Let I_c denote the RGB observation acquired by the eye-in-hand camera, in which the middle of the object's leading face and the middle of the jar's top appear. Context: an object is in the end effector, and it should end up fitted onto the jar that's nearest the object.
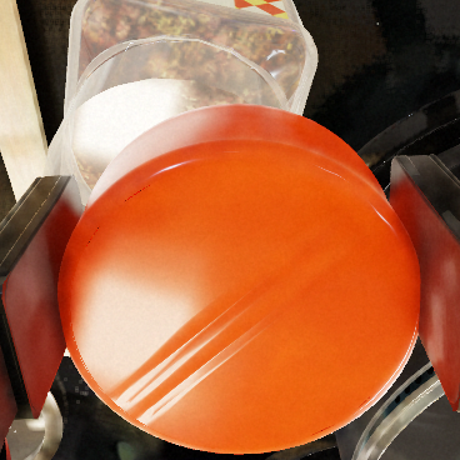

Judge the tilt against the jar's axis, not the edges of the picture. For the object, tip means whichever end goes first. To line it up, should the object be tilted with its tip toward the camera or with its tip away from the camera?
Tilt it 11° with its tip toward the camera.
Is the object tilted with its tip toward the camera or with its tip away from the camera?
It's tilted 11° with its tip away from the camera.
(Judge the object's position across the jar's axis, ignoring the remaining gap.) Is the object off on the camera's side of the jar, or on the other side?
the other side
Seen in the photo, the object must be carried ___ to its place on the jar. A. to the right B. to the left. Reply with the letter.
B
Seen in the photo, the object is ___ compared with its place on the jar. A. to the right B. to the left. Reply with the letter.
A
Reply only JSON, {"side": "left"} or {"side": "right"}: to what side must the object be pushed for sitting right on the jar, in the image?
{"side": "left"}
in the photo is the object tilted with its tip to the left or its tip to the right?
right
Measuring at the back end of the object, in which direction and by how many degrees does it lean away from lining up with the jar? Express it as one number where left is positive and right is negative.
+2°
